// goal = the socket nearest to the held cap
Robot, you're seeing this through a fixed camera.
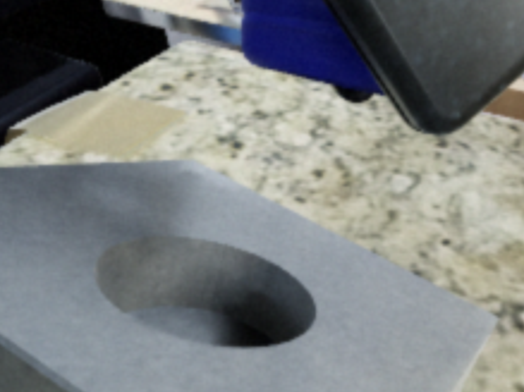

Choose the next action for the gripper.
Swing the held cap's rear end 8 degrees to the right and 6 degrees toward the viewer, pivoting on its leading end. Move the held cap 11 mm to the left and 11 mm toward the viewer. Then slide it straight in.
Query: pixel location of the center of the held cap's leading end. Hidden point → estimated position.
(345, 86)
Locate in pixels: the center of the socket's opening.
(214, 285)
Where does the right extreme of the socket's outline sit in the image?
(316, 312)
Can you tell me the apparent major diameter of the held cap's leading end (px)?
209 px
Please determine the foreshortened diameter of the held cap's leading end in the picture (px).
5 px
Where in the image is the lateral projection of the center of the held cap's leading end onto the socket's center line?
(264, 63)
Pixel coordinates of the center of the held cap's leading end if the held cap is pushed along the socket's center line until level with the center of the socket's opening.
(288, 274)
